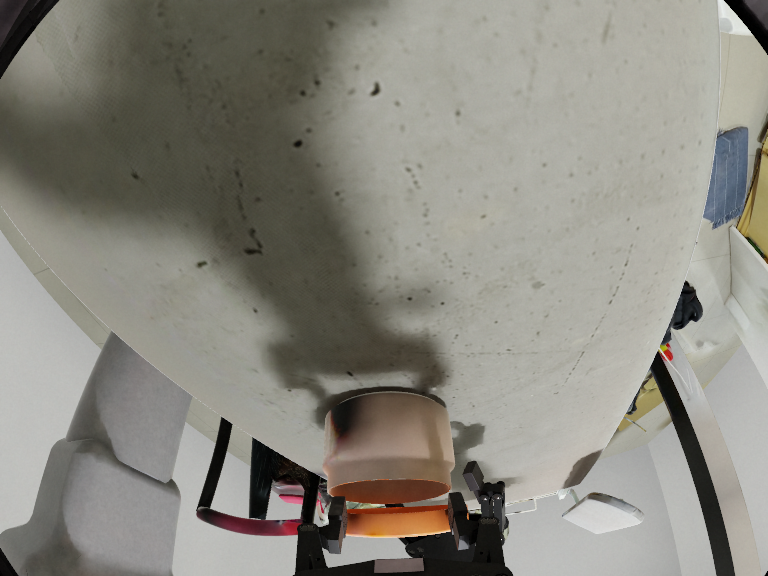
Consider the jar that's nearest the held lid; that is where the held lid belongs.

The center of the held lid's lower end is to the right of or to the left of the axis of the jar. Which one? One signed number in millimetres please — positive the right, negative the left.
5.7
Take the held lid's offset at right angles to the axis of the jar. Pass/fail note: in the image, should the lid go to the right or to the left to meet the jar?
To the left
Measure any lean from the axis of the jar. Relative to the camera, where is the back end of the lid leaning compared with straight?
Away from the camera
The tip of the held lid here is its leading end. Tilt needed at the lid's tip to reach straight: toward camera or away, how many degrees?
Away, 12°
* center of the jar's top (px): (389, 493)
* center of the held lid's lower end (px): (398, 509)
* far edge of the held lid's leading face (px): (397, 507)
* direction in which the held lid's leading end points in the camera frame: [-0.03, -0.84, 0.55]
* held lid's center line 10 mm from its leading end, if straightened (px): (399, 523)
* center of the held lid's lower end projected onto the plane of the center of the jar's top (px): (398, 493)
